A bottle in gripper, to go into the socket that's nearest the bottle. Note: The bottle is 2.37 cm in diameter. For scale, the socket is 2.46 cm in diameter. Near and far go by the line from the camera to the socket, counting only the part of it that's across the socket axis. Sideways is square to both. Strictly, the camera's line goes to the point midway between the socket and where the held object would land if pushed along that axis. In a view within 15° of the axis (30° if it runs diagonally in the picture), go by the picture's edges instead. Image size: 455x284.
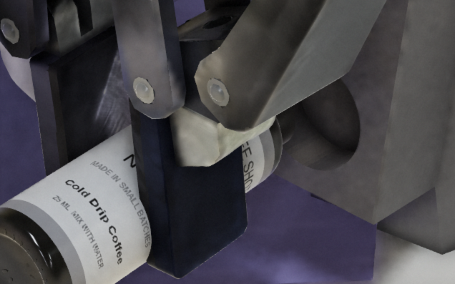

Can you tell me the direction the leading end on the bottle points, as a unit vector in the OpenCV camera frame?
[0.62, -0.44, 0.65]
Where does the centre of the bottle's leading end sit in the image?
[265, 109]
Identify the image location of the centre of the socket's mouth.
[311, 114]
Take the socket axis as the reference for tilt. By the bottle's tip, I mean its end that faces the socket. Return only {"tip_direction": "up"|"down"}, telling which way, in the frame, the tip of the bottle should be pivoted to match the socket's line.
{"tip_direction": "down"}
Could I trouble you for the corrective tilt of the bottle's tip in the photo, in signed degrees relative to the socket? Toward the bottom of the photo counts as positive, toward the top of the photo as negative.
+5°
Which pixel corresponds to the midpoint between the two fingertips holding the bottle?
[152, 228]
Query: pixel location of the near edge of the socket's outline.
[351, 94]
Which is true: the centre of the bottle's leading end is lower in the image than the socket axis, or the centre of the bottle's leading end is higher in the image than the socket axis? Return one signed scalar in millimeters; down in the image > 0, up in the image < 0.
-5.5
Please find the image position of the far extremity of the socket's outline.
[274, 134]
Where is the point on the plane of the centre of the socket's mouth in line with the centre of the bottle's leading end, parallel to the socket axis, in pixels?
[290, 96]
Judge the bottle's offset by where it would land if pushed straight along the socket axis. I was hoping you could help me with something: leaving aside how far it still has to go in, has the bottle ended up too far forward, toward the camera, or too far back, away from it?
back
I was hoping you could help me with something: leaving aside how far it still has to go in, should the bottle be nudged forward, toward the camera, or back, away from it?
forward
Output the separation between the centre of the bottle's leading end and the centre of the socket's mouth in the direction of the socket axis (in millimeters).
8.6
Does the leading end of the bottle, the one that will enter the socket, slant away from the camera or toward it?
toward
